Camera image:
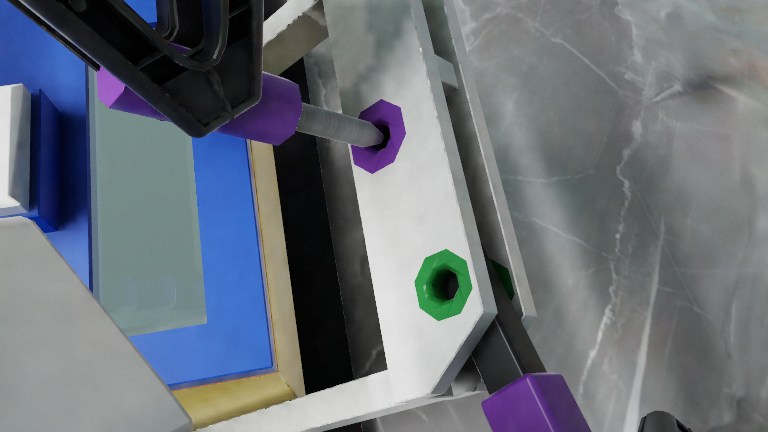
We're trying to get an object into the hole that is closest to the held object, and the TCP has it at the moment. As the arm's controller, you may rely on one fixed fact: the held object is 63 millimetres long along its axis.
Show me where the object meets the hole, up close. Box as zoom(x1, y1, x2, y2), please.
zoom(260, 30, 430, 200)
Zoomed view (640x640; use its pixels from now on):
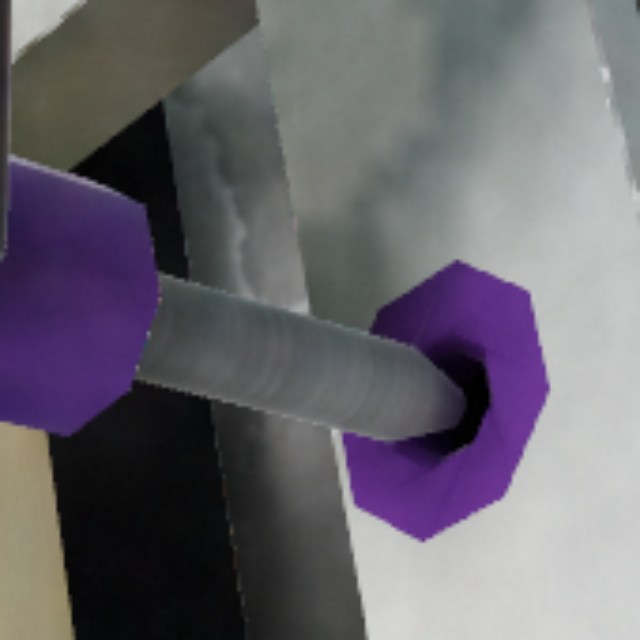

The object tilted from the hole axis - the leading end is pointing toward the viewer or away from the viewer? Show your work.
Leading end at [453, 408]
30 mm back along its center line: [57, 302]
If it were straight, that would be at [79, 268]
The difference has a component of 10.8 px away from the viewer
At about 11.15 px/mm, that's 10.8 / 11.15 = 1.0 mm
Its tail end leans asin(1.0 / 30) = 2° that way, so its leading end points toward the viewer
=> Toward

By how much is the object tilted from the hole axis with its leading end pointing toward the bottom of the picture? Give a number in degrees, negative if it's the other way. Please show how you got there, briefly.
Leading end at [453, 408]
30 mm back along its center line: [57, 302]
If it were straight, that would be at [79, 268]
The difference has a component of 38.8 px toward the bottom of the picture
At about 18.82 px/mm, that's 38.8 / 18.82 = 2.1 mm
Its tail end leans asin(2.1 / 30) = 4° that way, so its leading end points toward the top of the picture
=> -4

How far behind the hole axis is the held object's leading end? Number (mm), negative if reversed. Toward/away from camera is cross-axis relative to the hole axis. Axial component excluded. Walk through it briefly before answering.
Leading end at [453, 408], hole at [439, 400]
Gap along the axis ≈ 1.1 mm
Pushed straight in, it lands at [465, 412]
Its miss has a component of 28.7 px toward the viewer
Scale that way ≈ 11.23 px/mm
Offset = 28.7 / 11.23 = 2.6 mm
=> -2.6

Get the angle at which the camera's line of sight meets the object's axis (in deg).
47°

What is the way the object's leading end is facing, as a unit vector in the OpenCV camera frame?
[0.70, 0.11, 0.70]

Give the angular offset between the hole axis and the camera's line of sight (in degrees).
46°

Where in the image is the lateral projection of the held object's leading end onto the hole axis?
[427, 396]
